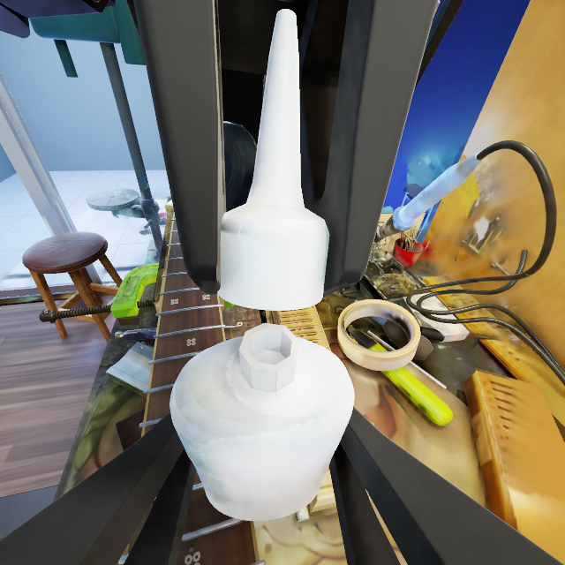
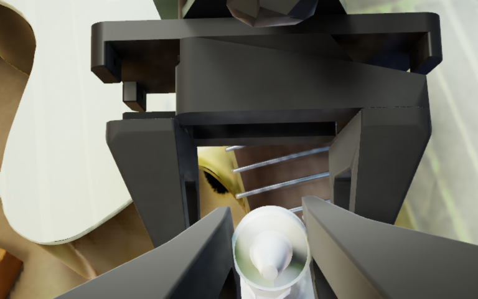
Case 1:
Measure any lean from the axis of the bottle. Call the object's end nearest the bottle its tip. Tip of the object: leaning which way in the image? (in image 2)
Right

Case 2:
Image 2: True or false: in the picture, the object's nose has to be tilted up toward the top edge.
False

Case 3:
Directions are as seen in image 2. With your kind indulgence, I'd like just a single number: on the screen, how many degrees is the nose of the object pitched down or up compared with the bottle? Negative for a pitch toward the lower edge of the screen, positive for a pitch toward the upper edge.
+23°

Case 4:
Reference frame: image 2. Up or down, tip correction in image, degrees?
Down 23°

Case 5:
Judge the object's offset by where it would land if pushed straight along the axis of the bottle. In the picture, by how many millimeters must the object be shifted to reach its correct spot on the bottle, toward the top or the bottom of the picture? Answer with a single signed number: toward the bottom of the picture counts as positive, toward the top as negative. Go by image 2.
+2.4 mm

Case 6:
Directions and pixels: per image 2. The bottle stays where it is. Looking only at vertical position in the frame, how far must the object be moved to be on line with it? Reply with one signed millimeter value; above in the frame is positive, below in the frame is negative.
-2.4 mm
